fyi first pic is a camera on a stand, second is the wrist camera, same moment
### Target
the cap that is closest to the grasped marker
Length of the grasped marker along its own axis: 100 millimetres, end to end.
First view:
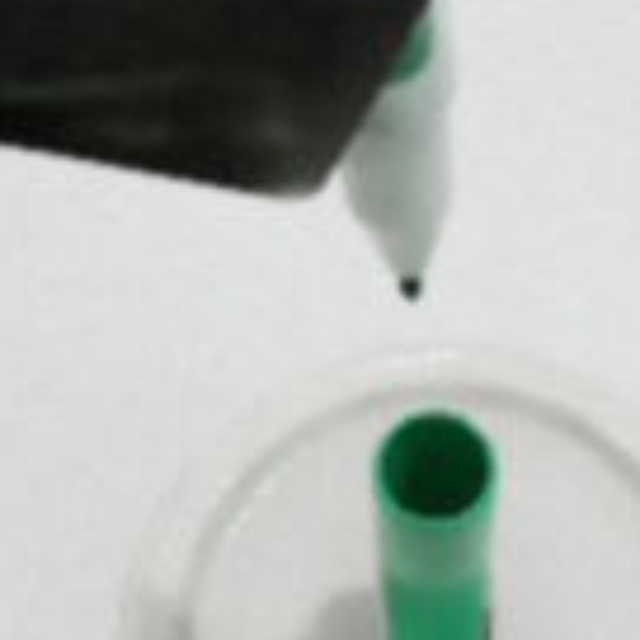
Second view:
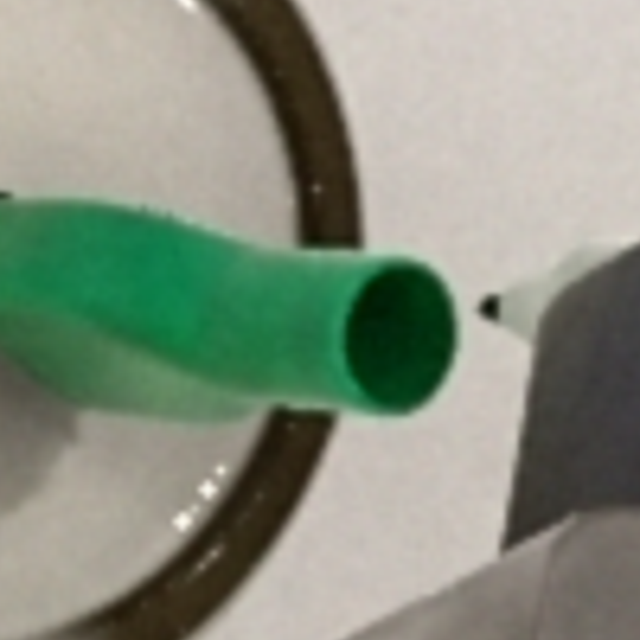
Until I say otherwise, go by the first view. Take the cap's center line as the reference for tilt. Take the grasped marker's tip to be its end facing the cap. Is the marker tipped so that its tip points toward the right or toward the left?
Its tip points toward the right.
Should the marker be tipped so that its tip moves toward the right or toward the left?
Its tip should move toward the left.
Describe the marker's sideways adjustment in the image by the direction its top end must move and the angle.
Right, 2°
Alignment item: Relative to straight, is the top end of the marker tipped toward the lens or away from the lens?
The top end is tipped 7° away from the lens.
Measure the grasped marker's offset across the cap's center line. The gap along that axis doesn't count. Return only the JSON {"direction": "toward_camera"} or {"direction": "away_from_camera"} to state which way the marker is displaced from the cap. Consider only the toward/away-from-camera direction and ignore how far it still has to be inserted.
{"direction": "away_from_camera"}
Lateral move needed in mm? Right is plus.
1.6 mm
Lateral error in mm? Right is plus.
-1.6 mm
